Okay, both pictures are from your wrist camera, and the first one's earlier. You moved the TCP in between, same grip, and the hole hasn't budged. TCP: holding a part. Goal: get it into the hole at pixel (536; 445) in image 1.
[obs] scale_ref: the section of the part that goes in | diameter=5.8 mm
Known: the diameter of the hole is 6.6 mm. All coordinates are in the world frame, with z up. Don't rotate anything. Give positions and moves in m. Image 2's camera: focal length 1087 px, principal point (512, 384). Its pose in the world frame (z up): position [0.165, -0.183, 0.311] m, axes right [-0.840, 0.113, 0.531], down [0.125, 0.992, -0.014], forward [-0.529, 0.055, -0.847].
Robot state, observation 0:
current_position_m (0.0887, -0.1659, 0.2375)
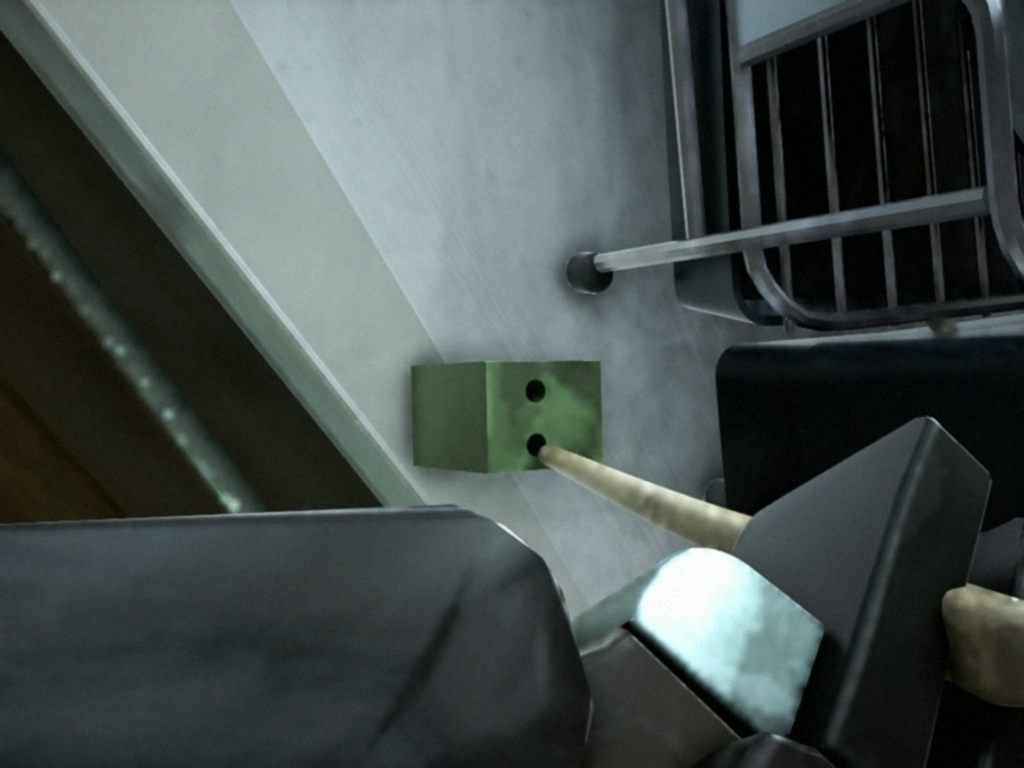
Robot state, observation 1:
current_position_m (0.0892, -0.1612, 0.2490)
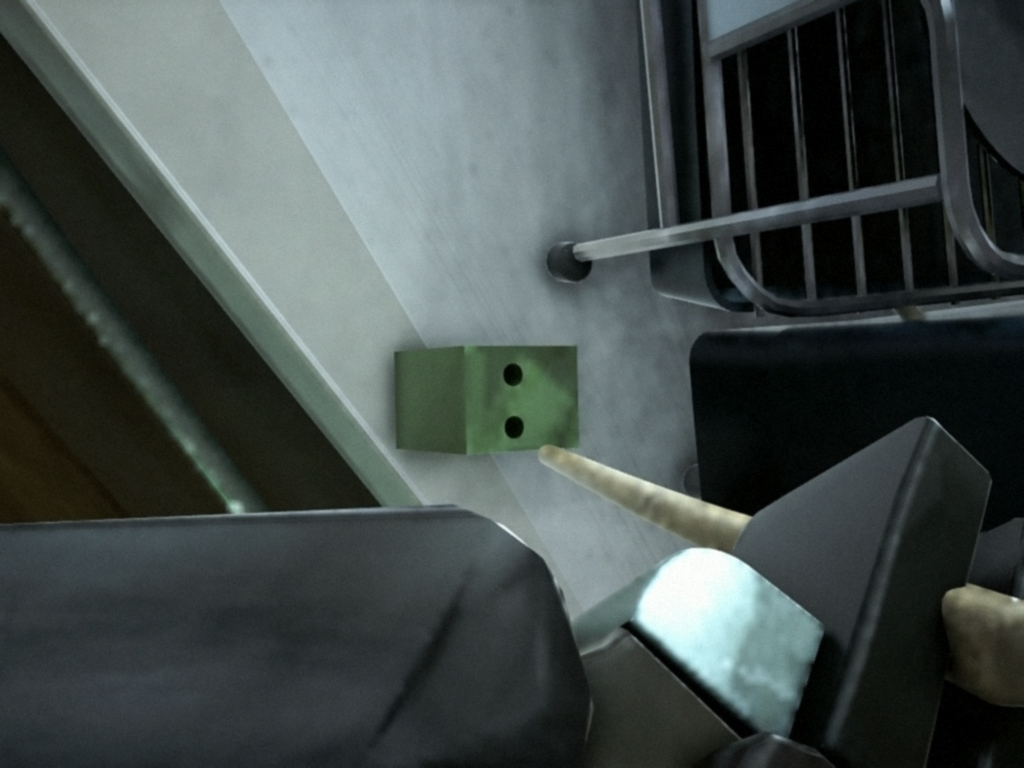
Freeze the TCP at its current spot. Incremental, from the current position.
(0.0000, 0.0000, 0.0000)
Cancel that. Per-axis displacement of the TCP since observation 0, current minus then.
(0.0005, 0.0047, 0.0115)
